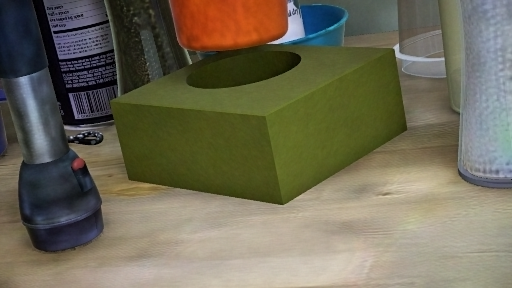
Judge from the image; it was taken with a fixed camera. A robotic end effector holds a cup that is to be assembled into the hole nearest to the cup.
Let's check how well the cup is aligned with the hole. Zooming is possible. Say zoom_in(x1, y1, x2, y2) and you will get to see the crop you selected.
zoom_in(130, 0, 380, 250)
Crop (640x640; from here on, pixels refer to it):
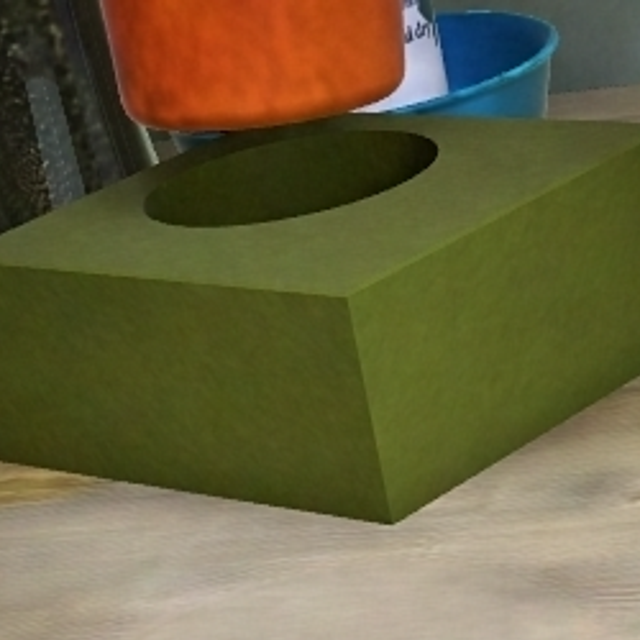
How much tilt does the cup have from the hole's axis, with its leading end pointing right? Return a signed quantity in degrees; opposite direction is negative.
-4
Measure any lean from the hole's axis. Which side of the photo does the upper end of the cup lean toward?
The right.
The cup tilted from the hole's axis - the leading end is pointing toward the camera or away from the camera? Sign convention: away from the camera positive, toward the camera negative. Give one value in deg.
-5
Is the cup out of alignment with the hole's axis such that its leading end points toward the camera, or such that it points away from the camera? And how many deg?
5° toward
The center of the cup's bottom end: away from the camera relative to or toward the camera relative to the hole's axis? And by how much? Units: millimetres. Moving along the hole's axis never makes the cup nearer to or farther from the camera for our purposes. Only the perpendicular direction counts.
Hard to tell from this view: probably between 9 mm toward and 1 mm away. I'd look again from closer, or from another side.
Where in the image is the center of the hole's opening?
(290, 176)
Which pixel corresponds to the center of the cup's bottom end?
(266, 107)
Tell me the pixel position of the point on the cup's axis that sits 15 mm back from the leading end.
(258, 43)
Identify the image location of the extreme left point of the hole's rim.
(141, 207)
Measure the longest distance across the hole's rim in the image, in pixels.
301
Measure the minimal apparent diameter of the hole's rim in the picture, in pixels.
77
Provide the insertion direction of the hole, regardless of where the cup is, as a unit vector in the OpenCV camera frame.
[0.19, 0.93, 0.32]
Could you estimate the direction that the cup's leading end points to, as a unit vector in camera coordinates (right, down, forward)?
[0.12, 0.96, 0.24]
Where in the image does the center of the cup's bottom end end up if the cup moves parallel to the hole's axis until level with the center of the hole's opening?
(281, 181)
